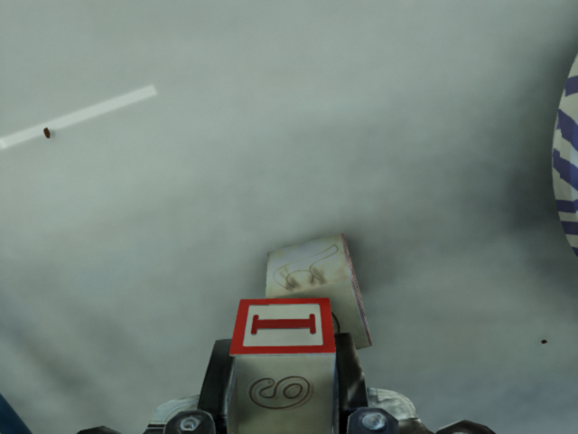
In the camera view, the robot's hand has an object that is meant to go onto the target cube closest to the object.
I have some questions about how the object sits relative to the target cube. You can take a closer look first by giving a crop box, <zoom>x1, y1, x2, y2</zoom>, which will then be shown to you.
<zoom>90, 84, 440, 434</zoom>
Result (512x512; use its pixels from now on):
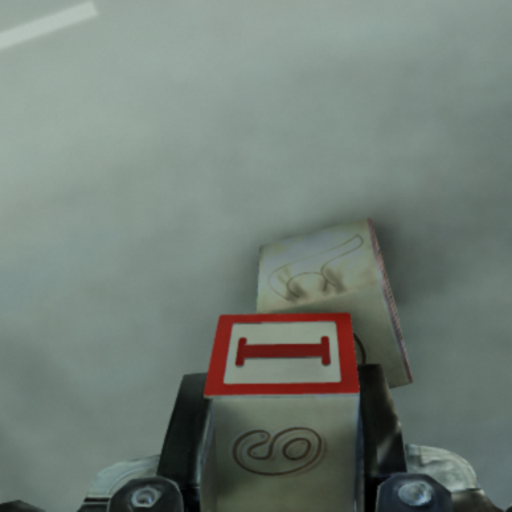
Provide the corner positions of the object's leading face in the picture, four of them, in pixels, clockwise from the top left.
[219, 312], [350, 312], [346, 423], [223, 423]
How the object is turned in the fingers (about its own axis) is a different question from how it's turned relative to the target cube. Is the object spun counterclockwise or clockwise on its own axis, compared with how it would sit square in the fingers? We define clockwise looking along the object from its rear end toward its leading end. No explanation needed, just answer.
Clockwise
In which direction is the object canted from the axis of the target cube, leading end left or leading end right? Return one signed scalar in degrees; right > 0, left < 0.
0
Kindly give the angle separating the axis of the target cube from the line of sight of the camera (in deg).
39
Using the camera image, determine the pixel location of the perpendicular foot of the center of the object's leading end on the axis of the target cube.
[337, 357]
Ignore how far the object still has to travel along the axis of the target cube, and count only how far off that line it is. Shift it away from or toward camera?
Toward
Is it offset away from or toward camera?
Away
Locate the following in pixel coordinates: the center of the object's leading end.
[284, 369]
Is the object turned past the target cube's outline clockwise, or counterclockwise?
clockwise
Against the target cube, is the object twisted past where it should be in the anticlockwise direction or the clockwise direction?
clockwise
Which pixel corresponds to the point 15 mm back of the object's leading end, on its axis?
[284, 411]
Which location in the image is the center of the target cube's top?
[336, 350]
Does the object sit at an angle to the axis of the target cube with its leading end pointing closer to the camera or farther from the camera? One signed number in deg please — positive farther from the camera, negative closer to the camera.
5
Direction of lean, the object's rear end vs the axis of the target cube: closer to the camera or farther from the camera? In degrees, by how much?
5 degrees closer
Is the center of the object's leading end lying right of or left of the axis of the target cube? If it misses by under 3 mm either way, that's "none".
Left
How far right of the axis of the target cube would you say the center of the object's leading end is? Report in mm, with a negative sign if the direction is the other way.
-12
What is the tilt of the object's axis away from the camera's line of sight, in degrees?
35
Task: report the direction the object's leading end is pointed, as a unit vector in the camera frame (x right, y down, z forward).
[0.00, -0.37, 0.93]
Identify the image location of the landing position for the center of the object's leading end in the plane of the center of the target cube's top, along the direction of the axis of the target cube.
[284, 362]
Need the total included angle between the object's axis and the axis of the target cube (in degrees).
5
